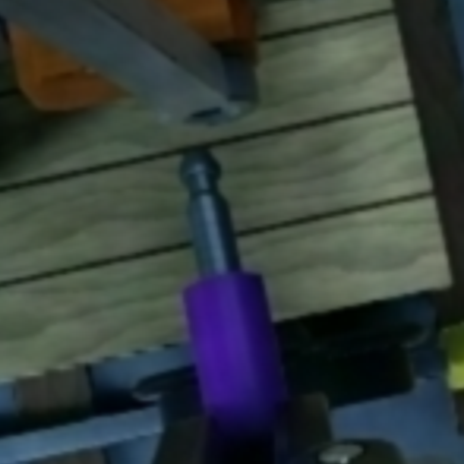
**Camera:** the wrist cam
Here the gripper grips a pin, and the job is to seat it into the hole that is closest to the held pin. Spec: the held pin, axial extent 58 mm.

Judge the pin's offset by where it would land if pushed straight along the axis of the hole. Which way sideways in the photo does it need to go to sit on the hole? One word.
right

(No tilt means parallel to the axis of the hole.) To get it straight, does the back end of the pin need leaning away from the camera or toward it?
Away from the camera
